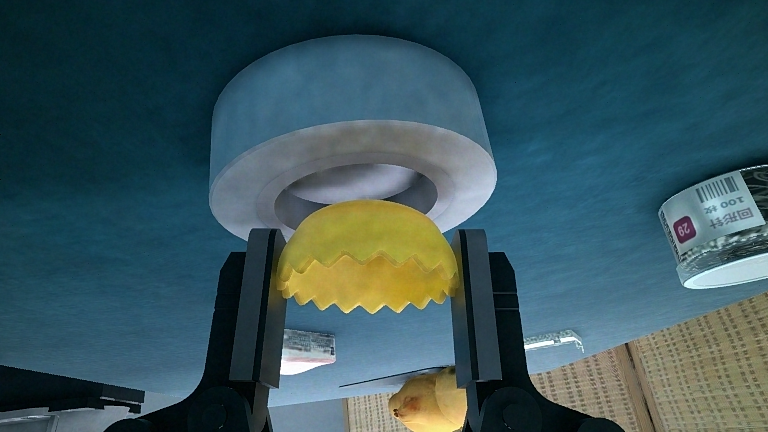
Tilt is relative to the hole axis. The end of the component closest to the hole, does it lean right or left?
It leans right.
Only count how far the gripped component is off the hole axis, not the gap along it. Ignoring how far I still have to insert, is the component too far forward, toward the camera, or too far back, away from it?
It's too far forward.
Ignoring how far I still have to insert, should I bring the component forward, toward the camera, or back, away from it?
I should bring it back.
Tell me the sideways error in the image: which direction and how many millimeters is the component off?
Right, 2.8 mm
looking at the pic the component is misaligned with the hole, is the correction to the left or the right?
to the left
